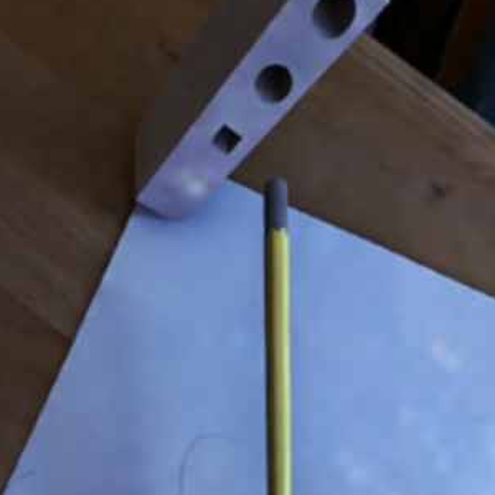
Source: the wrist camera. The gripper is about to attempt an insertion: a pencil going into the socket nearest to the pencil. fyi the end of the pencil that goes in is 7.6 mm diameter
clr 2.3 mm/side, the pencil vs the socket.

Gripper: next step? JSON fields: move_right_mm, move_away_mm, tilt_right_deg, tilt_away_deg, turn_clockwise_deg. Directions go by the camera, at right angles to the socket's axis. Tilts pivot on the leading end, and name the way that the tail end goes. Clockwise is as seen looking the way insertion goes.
{"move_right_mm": -0.3, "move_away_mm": 2.7, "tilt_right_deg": 0, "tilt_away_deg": -7, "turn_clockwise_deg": 0}
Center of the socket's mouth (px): (273, 84)
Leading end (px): (275, 185)
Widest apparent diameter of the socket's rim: 42 px
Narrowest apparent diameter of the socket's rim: 36 px
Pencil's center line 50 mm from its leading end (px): (277, 354)
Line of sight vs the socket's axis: 43.2 degrees
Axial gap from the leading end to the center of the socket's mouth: 35 mm
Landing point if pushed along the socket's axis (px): (274, 75)
